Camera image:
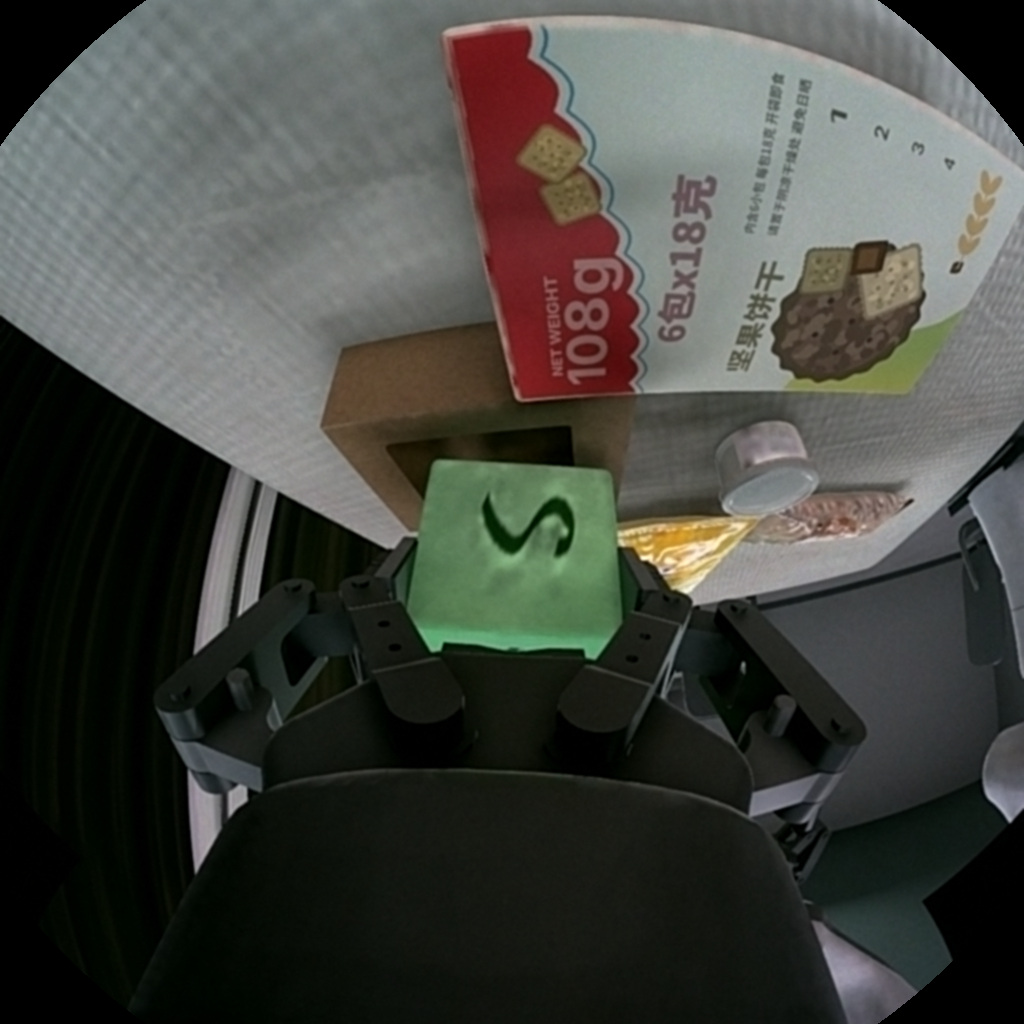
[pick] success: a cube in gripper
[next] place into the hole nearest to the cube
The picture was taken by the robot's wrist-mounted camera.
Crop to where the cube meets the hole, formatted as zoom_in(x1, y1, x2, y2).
zoom_in(230, 250, 700, 720)
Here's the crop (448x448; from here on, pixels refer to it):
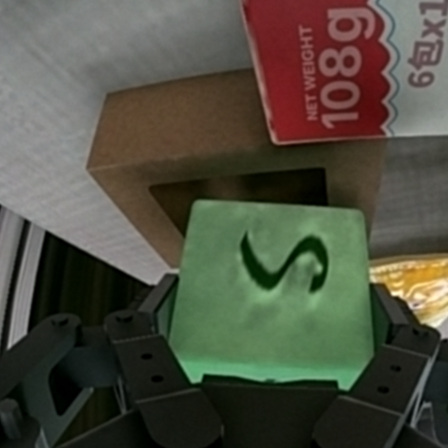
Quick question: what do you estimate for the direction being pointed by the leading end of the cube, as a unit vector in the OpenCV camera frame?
[0.05, -0.82, 0.57]
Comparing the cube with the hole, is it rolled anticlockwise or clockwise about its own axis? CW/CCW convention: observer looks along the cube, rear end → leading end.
clockwise
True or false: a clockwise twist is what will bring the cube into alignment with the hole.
False
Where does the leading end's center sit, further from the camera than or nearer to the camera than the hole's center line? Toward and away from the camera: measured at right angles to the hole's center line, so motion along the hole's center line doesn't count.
further
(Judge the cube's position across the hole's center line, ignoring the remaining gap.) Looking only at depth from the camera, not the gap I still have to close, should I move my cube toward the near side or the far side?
Toward the near side.
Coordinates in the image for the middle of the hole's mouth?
[251, 219]
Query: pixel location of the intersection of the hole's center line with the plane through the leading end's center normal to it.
[251, 236]
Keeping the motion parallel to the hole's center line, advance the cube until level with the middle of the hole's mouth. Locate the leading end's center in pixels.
[276, 233]
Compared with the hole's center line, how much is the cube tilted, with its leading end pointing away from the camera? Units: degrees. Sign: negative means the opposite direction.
9.9
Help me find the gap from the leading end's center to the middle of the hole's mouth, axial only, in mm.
8.6 mm
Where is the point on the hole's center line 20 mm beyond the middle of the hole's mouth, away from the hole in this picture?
[251, 260]
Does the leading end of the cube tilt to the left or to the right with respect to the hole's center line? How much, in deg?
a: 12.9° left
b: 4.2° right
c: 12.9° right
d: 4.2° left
b
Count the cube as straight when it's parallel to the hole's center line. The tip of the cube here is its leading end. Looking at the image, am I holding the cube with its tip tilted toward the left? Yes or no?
No
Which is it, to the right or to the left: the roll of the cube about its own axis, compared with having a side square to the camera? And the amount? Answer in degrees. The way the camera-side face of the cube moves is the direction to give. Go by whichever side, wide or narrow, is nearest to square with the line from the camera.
right, 1.4°
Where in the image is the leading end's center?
[276, 249]
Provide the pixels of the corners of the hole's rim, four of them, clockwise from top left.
[145, 185], [332, 166], [332, 246], [195, 256]
